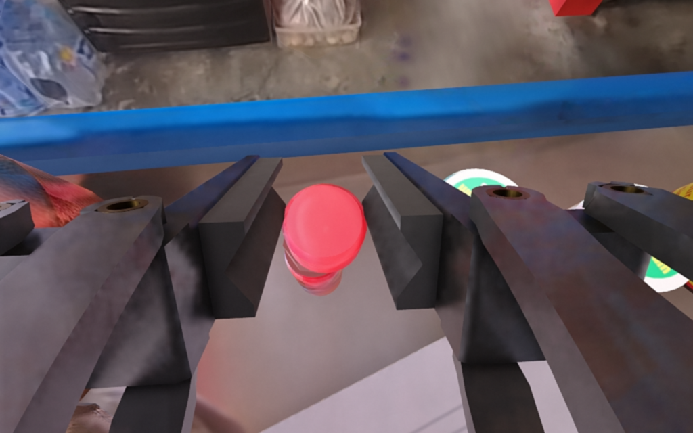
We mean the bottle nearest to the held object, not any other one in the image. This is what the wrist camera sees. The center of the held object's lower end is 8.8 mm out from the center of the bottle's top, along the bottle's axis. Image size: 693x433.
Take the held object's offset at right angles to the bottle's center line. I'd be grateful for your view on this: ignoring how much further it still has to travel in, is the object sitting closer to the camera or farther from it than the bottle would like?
closer
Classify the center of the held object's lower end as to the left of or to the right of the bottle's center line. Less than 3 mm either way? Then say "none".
Right
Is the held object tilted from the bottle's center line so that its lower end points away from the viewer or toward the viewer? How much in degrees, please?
Away, 1°
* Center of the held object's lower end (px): (325, 235)
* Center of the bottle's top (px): (311, 237)
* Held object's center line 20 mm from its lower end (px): (324, 219)
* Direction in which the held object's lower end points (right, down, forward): [-0.05, 0.32, 0.95]
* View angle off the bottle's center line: 16°
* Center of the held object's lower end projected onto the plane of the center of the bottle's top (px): (325, 241)
